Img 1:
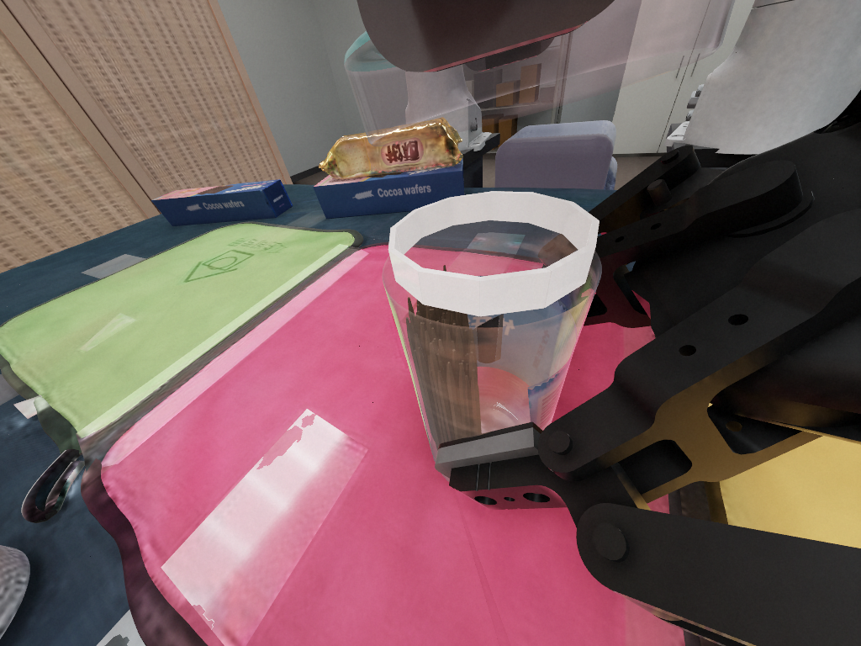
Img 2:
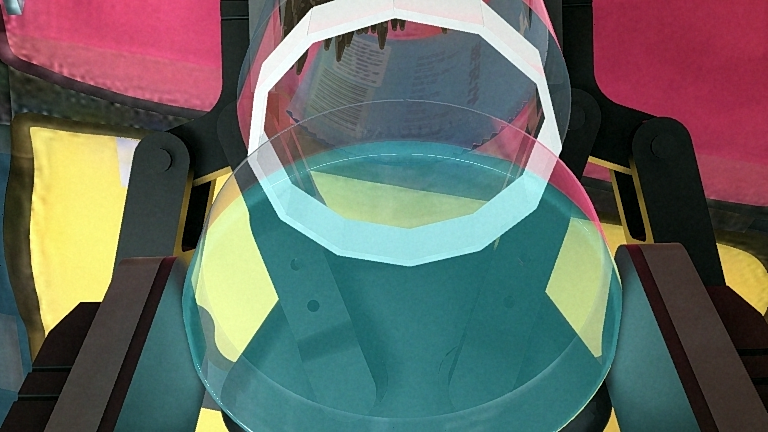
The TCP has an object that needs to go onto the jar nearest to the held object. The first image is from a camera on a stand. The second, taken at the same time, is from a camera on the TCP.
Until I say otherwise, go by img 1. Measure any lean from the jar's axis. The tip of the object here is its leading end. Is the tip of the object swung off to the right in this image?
Yes.
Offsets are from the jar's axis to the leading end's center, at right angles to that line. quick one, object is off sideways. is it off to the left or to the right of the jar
to the right
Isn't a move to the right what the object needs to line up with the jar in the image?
No
